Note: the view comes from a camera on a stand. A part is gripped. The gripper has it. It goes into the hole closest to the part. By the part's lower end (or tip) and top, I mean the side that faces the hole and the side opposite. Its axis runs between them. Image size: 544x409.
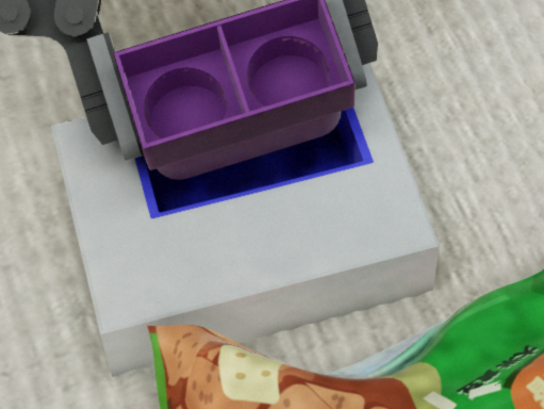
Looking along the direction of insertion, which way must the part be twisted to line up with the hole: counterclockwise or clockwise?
clockwise
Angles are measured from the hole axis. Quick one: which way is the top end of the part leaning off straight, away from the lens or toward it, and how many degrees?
Toward the lens, 11°
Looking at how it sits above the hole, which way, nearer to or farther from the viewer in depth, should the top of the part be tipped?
Away from the viewer
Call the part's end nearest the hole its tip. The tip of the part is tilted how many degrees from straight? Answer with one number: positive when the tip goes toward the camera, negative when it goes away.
-11°
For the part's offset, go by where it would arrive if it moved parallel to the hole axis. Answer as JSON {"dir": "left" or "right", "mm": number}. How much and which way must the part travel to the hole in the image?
{"dir": "right", "mm": 1.5}
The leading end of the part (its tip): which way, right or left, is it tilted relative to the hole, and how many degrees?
Right, 2°
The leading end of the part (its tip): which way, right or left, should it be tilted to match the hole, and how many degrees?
Left, 2°
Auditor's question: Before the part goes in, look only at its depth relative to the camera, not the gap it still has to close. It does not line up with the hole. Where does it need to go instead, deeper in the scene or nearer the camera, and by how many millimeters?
Nearer the camera, 6.4 mm
